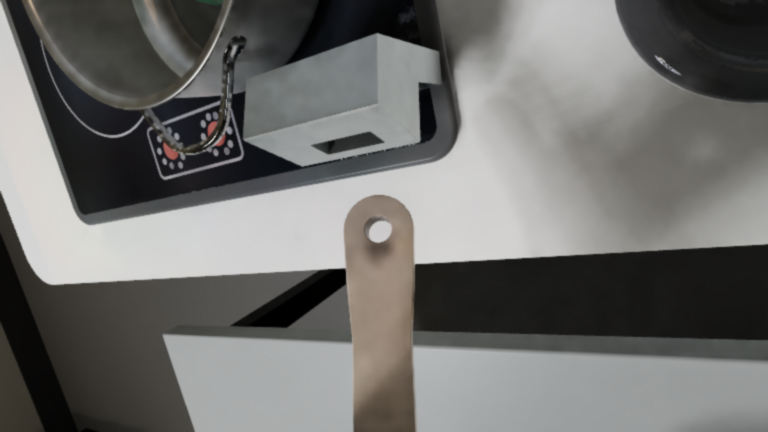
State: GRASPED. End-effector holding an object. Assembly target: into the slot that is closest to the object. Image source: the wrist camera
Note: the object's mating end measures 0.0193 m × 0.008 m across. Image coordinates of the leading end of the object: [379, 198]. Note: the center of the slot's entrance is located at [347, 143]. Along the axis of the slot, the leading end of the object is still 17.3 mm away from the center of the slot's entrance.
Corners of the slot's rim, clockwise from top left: [310, 145], [370, 131], [385, 142], [328, 154]
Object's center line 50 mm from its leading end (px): [384, 384]
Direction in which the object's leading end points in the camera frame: [-0.03, -0.98, 0.20]
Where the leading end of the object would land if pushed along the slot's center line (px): [378, 141]
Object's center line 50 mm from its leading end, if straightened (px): [381, 385]
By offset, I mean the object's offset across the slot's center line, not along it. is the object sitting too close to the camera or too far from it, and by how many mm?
too close to the camera, 2.3 mm
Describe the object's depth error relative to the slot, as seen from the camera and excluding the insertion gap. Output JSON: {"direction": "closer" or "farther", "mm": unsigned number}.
{"direction": "closer", "mm": 2.3}
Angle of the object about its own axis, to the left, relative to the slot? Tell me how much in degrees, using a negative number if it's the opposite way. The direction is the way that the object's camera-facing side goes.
-21
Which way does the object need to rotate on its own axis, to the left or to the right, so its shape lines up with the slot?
Left
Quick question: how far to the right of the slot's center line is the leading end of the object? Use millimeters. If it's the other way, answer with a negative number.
+9.1
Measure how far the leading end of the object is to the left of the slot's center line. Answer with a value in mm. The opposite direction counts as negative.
-9.1
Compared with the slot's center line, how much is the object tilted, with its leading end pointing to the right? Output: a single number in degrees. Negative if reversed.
-1
